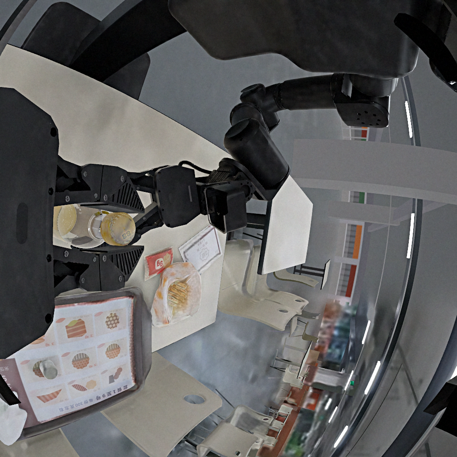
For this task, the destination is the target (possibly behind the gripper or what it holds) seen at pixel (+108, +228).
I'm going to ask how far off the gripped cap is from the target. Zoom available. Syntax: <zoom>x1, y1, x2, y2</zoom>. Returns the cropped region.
<zoom>60, 210, 160, 310</zoom>
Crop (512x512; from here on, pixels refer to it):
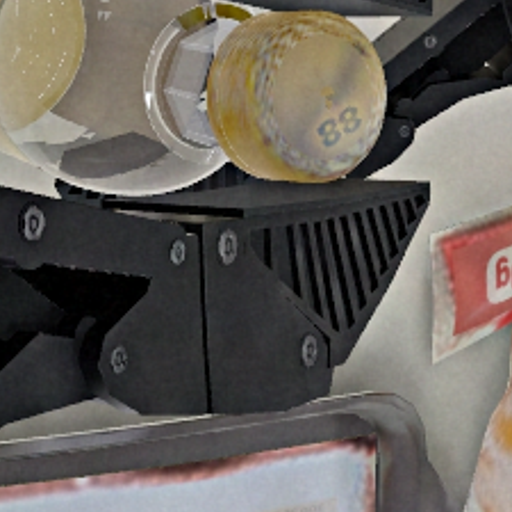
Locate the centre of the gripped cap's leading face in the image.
[274, 95]
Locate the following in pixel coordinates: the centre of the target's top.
[250, 92]
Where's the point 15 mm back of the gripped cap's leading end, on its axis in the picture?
[318, 96]
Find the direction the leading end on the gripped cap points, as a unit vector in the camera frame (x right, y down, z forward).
[-0.88, -0.01, 0.48]
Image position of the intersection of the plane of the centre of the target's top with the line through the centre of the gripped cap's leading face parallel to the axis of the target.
[260, 92]
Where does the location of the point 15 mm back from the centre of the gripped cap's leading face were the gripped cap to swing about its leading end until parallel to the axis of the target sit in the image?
[317, 103]
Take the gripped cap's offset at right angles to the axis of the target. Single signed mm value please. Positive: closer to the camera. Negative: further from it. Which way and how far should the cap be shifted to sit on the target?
2
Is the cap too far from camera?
Yes
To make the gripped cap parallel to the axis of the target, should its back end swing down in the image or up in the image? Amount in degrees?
Down, 5°
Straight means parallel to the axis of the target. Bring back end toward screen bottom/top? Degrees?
Toward screen bottom, 5°
